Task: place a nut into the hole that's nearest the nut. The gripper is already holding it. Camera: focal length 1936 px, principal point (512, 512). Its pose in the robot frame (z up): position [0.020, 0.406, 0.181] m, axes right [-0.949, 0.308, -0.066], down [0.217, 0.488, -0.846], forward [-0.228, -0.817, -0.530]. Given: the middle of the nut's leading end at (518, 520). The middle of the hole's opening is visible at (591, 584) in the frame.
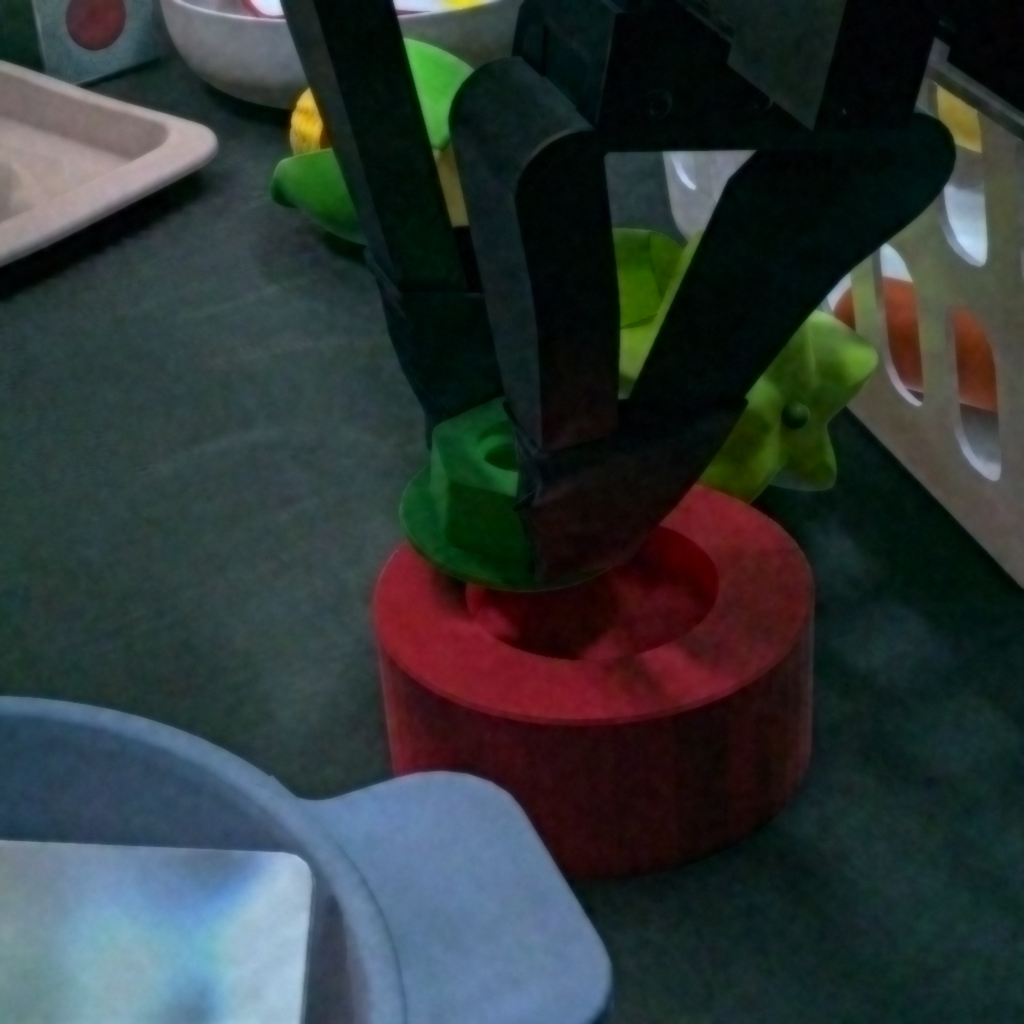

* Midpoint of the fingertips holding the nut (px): (504, 512)
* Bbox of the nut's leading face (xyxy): [399, 452, 636, 595]
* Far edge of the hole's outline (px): (585, 517)
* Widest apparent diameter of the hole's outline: 253 px
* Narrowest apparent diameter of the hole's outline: 142 px
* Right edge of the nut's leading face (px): (636, 523)
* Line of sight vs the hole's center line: 56 deg
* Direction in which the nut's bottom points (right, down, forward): [-0.05, 0.80, 0.59]
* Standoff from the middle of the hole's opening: 4.6 mm
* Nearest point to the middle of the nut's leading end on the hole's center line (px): (590, 557)
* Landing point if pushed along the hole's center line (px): (520, 547)
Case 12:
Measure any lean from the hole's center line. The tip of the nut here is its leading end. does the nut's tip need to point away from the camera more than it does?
no
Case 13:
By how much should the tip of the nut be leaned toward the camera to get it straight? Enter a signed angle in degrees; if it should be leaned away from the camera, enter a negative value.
5°
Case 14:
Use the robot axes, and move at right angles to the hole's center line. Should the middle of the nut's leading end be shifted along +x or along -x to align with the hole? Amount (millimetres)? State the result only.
-x, 6.3 mm
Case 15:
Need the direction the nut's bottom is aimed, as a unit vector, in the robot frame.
[0.08, -0.11, -0.99]
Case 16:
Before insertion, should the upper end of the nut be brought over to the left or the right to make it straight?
left
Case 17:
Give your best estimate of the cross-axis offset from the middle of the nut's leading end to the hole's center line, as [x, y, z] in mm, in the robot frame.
[-6.3, 13.2, 0.0]
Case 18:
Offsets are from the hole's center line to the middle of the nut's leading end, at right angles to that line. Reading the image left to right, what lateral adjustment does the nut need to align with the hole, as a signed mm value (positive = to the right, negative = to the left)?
+9.9 mm
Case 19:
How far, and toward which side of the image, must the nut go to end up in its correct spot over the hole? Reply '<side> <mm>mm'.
right 9.9mm
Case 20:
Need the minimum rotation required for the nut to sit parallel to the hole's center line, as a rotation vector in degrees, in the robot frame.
[6, 5, 0]
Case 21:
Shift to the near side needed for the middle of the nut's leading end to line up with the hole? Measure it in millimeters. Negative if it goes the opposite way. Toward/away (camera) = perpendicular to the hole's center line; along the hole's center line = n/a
10.8
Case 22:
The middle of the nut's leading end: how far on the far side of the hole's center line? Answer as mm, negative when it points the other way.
10.8
